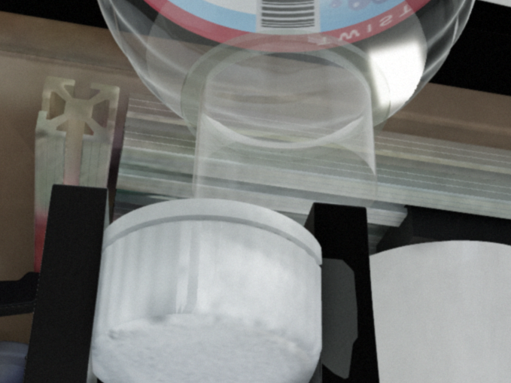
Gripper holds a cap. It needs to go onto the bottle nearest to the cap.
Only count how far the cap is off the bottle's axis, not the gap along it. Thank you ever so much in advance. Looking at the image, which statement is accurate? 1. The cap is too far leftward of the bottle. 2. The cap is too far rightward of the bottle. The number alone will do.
1
